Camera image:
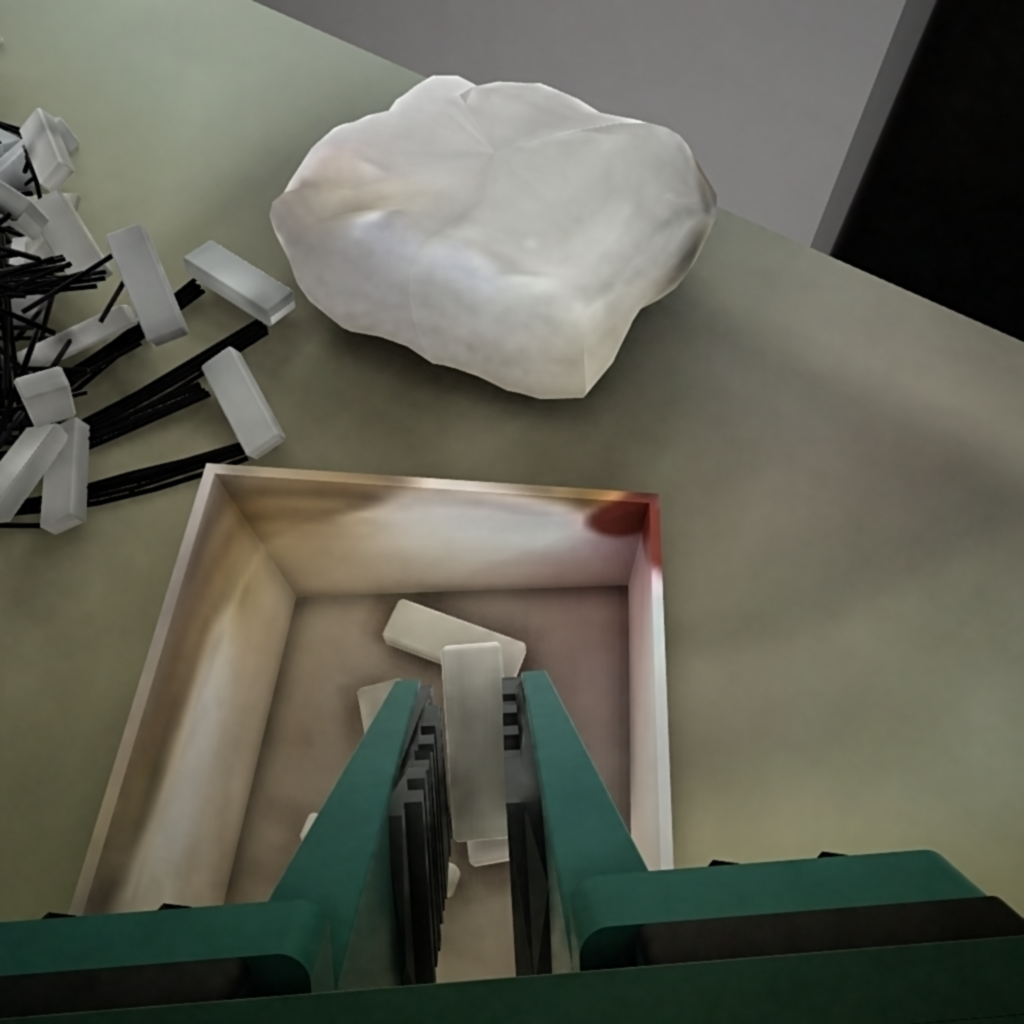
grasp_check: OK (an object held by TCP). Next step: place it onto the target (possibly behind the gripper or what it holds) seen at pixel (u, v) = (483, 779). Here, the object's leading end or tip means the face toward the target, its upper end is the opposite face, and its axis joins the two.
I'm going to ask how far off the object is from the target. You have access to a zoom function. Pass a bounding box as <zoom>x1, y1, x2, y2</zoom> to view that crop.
<zoom>320, 600, 650, 930</zoom>
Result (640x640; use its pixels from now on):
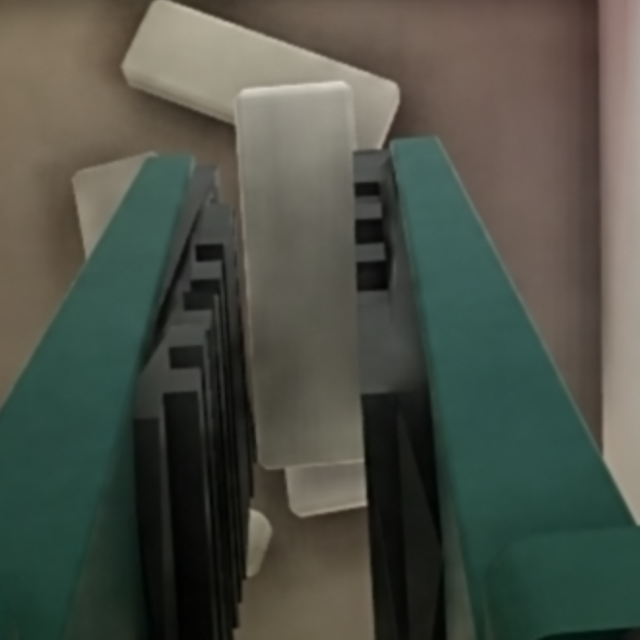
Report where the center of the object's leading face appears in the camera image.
(307, 264)
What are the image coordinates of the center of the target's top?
(317, 347)
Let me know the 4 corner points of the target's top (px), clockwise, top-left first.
(251, 210), (344, 195), (389, 497), (289, 515)
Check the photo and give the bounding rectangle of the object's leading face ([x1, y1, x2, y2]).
[237, 80, 378, 454]
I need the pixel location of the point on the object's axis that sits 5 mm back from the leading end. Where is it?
(305, 273)
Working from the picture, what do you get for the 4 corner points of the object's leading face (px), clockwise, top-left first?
(237, 89), (351, 80), (378, 444), (262, 454)
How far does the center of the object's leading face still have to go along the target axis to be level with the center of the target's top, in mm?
Can't tell exactly when looking along the axis: roughly 29 to 48 mm. A side view would settle it.
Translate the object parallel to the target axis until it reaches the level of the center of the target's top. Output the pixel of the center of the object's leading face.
(326, 339)
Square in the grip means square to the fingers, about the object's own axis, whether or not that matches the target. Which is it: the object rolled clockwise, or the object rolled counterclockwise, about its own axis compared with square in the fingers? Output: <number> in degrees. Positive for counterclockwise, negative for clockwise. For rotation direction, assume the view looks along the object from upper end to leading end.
+0.7
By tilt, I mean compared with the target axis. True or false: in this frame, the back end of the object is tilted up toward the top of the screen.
False
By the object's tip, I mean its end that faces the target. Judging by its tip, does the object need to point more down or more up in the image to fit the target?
down
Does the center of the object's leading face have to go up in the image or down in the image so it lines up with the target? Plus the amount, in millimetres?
Down, 0.9 mm
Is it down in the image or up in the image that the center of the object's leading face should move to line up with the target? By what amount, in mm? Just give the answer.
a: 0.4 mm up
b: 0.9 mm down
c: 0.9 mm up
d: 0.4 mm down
b
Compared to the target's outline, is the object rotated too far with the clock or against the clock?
with
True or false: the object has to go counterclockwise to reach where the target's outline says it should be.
True.
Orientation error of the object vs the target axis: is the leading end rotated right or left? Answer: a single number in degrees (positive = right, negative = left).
-1.8
